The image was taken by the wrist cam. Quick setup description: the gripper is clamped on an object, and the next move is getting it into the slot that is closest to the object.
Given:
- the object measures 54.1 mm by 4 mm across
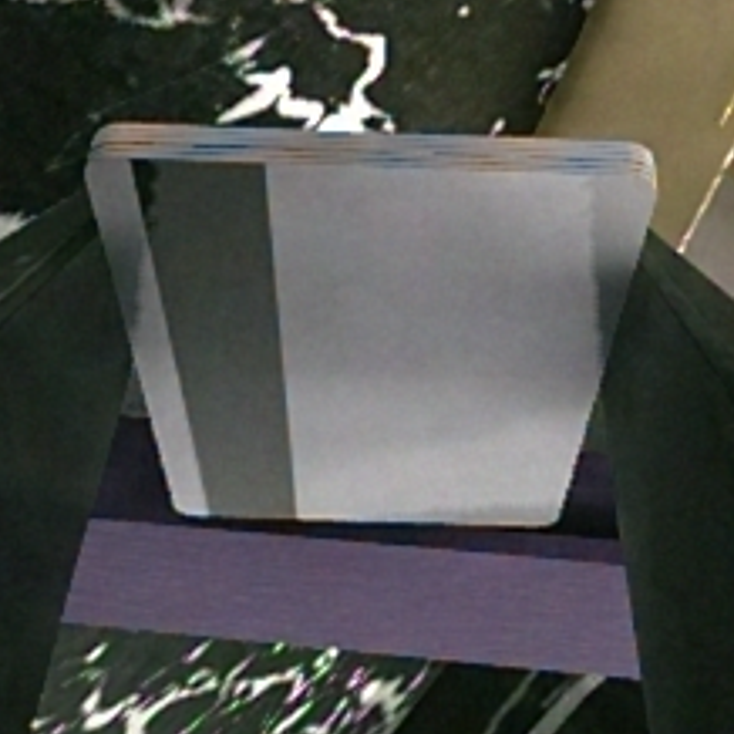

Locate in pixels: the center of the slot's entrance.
x=456, y=500
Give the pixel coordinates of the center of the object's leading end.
x=367, y=506
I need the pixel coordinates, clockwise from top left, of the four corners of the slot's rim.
x=269, y=460, x=653, y=491, x=655, y=543, x=259, y=509
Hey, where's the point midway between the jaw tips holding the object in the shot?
x=375, y=184
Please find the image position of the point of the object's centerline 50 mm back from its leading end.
x=370, y=336
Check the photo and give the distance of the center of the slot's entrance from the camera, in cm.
19.1 cm
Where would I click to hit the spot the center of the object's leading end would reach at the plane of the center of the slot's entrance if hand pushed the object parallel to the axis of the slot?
x=369, y=517
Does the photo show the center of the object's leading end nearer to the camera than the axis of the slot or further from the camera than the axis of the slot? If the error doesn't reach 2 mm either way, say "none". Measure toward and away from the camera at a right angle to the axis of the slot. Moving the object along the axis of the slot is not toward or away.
none
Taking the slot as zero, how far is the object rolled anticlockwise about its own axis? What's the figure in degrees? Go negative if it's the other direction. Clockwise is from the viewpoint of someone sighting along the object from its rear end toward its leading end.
5
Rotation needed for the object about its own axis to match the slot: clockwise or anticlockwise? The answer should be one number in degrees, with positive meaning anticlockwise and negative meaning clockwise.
-5
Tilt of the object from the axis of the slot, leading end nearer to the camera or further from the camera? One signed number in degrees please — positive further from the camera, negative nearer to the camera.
4
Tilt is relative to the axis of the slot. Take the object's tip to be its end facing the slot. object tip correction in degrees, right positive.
4
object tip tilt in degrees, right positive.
-4
